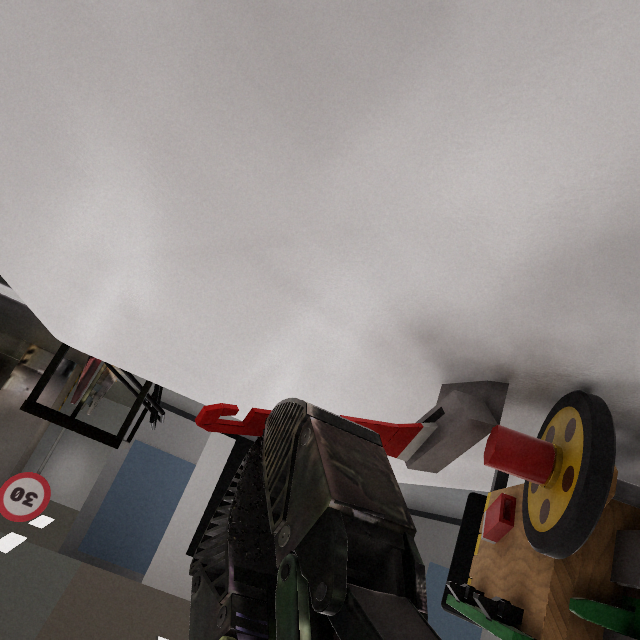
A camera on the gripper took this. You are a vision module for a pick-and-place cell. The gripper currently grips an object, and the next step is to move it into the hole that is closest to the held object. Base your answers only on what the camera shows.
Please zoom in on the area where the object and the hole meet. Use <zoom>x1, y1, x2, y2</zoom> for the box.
<zoom>350, 390, 460, 500</zoom>
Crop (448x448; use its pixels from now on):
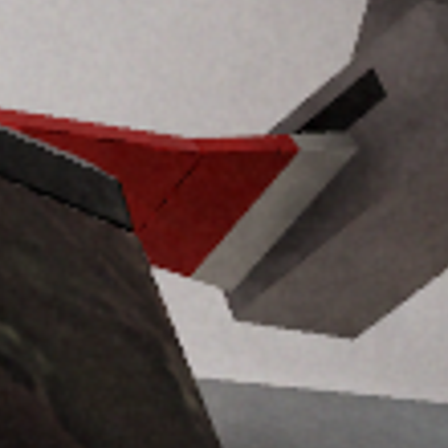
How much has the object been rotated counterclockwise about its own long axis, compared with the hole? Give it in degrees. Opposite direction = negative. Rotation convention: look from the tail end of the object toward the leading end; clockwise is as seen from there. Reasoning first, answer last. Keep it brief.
Across its leading end, its midline runs from x=224, y=284 to x=353, y=139
Matched to the hole, that would run from x=215, y=268 to x=364, y=155
So it's rolled about 11° counterclockwise
=> +11
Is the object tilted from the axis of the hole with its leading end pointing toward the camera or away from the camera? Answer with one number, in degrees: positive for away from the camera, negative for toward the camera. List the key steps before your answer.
If it were straight, the object would be seen about 41° from end-on
It's seen about 33° from end-on
Its tail end leans 41 - 33 = 8° toward the camera, so its leading end points away from the camera
=> +8
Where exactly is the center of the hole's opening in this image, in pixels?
x=303, y=145
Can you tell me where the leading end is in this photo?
x=288, y=213
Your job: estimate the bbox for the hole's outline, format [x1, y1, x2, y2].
[224, 66, 387, 220]
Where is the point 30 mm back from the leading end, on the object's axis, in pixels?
x=153, y=196
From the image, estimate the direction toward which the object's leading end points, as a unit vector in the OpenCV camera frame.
[0.69, 0.24, 0.68]
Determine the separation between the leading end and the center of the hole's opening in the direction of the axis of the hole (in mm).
1.0 mm
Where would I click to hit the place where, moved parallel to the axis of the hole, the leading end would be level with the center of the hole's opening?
x=293, y=214
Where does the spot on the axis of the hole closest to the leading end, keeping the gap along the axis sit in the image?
x=298, y=143
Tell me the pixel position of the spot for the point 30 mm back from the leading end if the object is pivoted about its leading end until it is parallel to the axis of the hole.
x=131, y=179
